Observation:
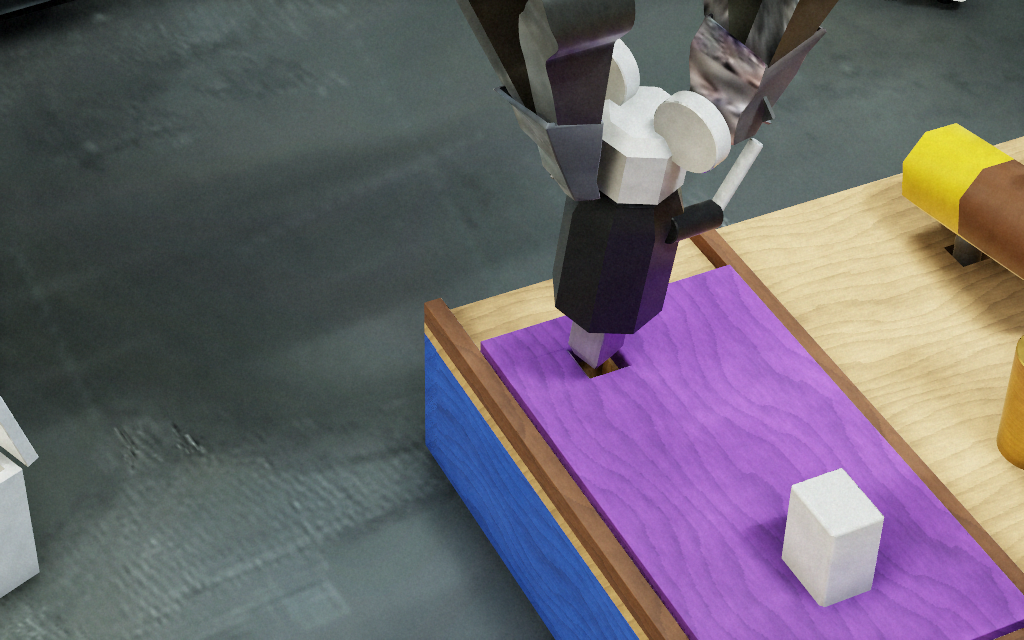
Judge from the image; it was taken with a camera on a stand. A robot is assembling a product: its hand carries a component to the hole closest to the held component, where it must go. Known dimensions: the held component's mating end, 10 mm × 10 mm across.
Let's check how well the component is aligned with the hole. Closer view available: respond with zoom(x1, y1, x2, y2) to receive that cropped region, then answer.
zoom(510, 210, 700, 400)
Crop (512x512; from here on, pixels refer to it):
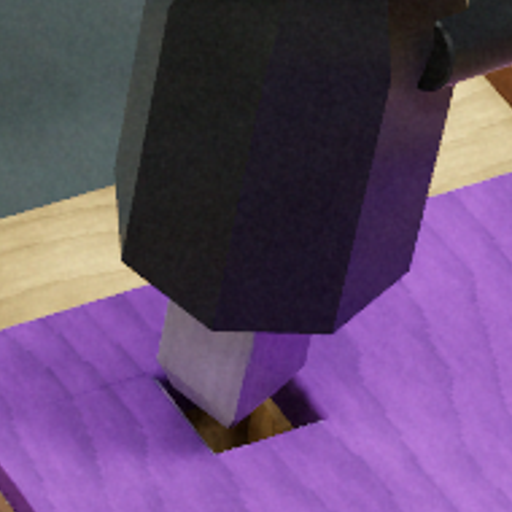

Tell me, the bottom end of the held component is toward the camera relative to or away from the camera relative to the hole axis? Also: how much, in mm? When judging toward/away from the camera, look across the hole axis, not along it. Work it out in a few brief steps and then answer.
Lower end at x=225, y=388, hole at x=239, y=394
Gap along the axis ≈ 1.6 mm
Pushed straight in, it lands at x=224, y=401
Its miss has a component of 7.3 px toward the camera
Scale that way ≈ 7.11 px/mm
Offset = 7.3 / 7.11 = 1.0 mm
Final answer: toward, 1.0 mm

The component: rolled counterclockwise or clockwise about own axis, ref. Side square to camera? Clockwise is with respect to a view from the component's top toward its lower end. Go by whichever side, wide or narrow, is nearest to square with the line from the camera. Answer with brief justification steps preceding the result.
Across its lower end, its midline runs from x=192, y=363 to x=258, y=413
Square to the camera, that would run from x=182, y=379 to x=268, y=397
So it's rolled about 32° clockwise
Final answer: clockwise

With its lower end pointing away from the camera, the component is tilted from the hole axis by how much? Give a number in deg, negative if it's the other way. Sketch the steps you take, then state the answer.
If it were straight, the component would be seen about 49° from end-on
It's seen about 39° from end-on
Its top leans 49 - 39 = 10° toward the camera, so its lower end points away from the camera
Final answer: +10

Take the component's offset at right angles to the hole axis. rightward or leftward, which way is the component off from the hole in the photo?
leftward

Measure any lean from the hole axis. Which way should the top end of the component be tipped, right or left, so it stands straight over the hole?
It should be tipped left.

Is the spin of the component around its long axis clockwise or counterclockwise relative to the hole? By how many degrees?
counterclockwise, 22 deg

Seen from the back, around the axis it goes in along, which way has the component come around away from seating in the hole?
Counterclockwise
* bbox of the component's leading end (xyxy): [163, 340, 286, 437]
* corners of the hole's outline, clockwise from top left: x=154, y=374, x=265, y=339, x=325, y=414, x=213, y=450
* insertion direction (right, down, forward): [-0.02, 0.76, 0.65]
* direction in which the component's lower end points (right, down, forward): [-0.11, 0.63, 0.77]
